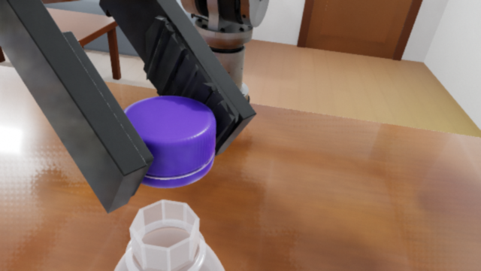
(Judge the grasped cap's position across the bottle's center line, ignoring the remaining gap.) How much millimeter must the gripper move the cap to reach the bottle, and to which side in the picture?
2.4 mm to the left
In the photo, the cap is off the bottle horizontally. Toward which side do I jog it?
The left side
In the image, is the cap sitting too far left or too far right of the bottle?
Right
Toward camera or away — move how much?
4.9 mm toward the camera.
